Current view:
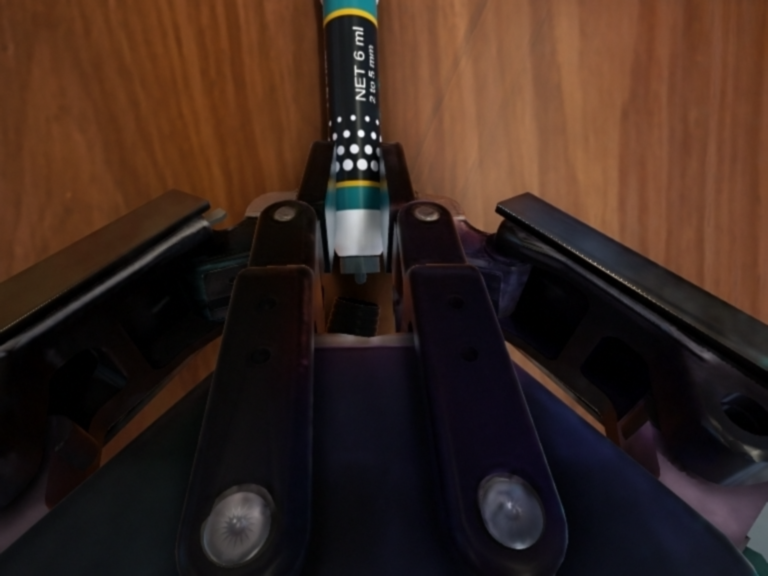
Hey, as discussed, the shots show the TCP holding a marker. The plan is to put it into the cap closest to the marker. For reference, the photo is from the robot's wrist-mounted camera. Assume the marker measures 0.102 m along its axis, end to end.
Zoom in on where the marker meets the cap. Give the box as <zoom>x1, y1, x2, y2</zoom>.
<zoom>270, 140, 470, 340</zoom>
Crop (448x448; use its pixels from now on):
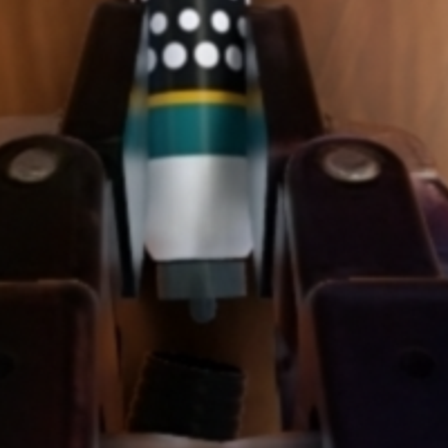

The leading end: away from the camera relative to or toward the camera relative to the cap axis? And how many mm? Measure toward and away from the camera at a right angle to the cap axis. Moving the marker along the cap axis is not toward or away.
Unclear from this view: somewhere between 6 mm toward and 6 mm away. I'd look again from closer, or from another side.
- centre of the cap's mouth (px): (196, 362)
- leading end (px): (203, 322)
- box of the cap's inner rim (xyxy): [149, 351, 243, 373]
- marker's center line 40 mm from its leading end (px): (191, 42)
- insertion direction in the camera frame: [-0.20, 0.98, 0.07]
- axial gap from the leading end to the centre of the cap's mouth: 6 mm
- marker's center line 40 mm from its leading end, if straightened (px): (258, 48)
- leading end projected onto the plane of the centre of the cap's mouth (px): (195, 362)
